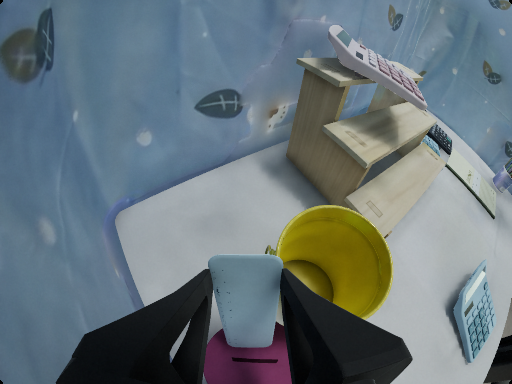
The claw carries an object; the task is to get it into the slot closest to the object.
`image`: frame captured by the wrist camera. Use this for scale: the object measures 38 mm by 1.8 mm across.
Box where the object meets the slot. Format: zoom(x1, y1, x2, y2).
zoom(200, 230, 340, 370)
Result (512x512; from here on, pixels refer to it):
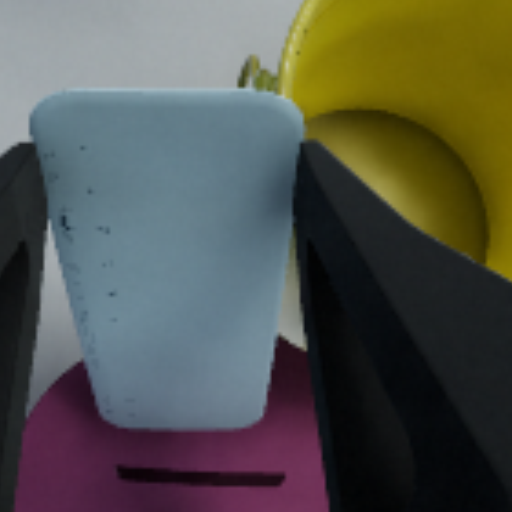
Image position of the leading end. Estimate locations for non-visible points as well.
[182, 428]
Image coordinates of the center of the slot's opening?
[199, 478]
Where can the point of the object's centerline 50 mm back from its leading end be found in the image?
[176, 341]
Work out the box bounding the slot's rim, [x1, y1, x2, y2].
[112, 465, 285, 487]
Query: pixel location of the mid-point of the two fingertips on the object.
[168, 176]
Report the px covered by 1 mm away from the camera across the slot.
3.7
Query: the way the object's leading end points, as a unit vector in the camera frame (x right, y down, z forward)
[0.00, 0.88, 0.48]
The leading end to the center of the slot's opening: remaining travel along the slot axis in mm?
Unclear from this far: about 0 to 15 mm. A closer look would help.
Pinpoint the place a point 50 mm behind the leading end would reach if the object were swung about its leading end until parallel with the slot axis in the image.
[171, 341]
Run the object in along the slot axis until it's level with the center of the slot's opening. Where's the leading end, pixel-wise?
[182, 429]
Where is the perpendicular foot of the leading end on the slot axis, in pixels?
[199, 477]
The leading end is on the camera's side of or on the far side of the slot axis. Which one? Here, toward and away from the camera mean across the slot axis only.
far side
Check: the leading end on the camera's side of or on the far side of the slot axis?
far side
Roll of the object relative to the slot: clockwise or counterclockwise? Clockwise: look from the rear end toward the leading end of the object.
counterclockwise
